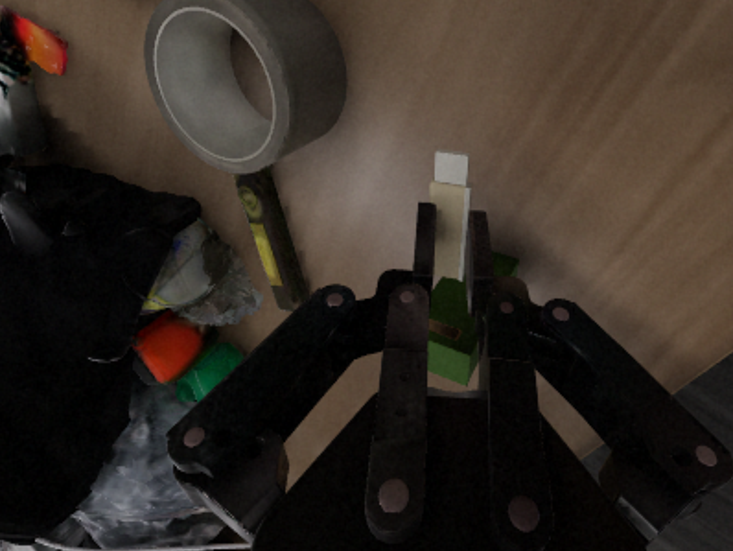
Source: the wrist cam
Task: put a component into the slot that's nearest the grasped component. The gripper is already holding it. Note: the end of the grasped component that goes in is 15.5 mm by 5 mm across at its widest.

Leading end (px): (445, 274)
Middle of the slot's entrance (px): (440, 328)
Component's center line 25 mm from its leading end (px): (448, 224)
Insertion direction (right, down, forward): [-0.06, 0.88, 0.47]
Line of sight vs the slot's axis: 46°
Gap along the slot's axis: 28.6 mm
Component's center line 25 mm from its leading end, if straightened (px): (450, 223)
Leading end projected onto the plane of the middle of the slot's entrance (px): (441, 326)
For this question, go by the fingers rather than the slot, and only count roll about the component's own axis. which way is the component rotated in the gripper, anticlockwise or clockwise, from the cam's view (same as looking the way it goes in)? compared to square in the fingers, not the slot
clockwise
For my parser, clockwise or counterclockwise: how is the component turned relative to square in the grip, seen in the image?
clockwise
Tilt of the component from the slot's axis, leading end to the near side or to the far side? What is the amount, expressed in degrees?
1° to the far side
